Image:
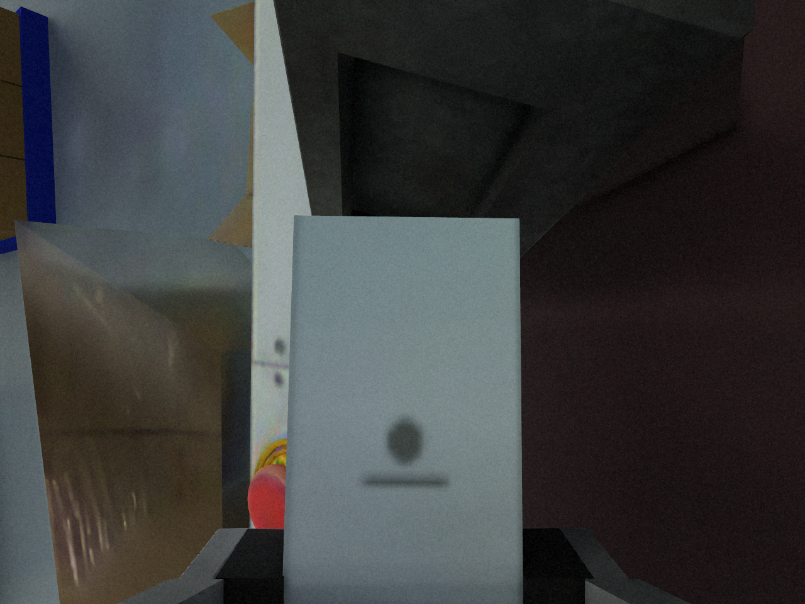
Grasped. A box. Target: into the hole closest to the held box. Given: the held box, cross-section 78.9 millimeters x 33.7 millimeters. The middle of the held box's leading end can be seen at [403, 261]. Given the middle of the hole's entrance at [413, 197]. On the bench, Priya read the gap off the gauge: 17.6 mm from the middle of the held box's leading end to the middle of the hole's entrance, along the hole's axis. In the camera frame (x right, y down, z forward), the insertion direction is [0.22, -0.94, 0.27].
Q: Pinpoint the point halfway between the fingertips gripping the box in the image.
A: [403, 564]
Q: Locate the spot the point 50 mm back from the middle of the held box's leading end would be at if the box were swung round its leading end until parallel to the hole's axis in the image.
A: [349, 485]
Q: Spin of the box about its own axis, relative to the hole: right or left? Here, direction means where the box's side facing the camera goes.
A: Left
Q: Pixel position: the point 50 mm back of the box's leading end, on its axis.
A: [401, 482]
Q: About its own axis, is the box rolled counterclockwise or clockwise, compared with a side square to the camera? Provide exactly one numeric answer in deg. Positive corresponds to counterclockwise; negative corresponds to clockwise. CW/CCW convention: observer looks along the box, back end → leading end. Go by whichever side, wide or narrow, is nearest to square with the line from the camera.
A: -1
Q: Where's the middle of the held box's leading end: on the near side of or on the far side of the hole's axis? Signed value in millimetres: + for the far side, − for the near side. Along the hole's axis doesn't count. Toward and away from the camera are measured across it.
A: -2.1
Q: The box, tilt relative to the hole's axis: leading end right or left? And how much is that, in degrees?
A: Left, 13 degrees
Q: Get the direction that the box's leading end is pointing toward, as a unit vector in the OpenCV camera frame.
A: [0.01, -1.00, 0.08]
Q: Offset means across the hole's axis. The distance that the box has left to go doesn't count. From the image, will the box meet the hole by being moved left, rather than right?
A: Yes
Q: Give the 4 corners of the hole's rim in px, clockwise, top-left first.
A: [337, 52], [552, 111], [450, 269], [343, 241]
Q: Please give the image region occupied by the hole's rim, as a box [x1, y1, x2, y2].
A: [337, 52, 552, 269]
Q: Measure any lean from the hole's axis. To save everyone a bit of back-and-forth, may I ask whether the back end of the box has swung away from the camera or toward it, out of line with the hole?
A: Away
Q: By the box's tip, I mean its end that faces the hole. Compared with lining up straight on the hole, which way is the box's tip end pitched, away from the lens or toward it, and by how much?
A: Toward the lens, 11°
